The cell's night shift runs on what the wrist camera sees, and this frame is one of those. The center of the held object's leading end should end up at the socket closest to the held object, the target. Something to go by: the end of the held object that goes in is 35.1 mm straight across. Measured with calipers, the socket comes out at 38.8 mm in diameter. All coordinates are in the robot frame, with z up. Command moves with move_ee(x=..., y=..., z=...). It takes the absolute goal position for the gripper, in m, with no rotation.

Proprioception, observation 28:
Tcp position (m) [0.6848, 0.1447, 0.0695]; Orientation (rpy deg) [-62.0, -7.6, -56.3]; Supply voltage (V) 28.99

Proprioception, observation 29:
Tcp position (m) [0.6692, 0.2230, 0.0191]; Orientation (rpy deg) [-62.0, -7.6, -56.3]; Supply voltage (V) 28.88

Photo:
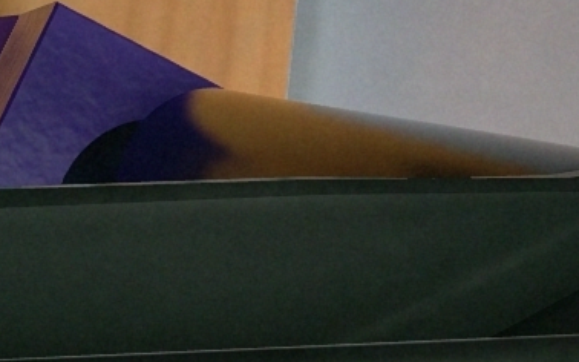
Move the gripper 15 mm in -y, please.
move_ee(x=0.6692, y=0.2080, z=0.0191)
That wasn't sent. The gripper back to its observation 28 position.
move_ee(x=0.6848, y=0.1447, z=0.0695)
